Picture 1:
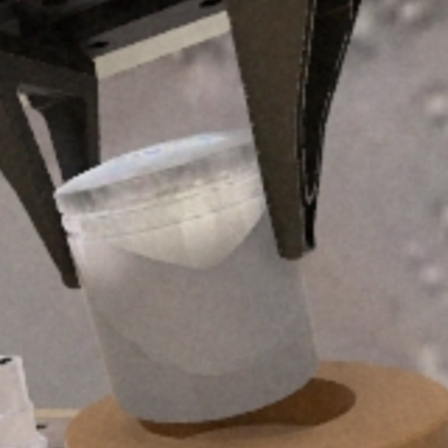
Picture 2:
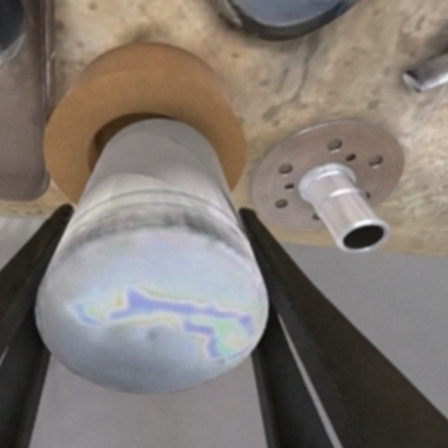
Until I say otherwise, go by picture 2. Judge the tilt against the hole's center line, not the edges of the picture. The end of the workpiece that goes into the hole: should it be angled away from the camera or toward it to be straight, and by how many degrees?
Toward the camera, 10°
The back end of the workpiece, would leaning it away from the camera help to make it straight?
Yes
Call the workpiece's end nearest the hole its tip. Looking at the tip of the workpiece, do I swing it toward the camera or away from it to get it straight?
Toward
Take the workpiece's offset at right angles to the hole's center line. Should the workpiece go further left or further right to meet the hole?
left
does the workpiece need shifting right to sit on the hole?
no
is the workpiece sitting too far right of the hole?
yes
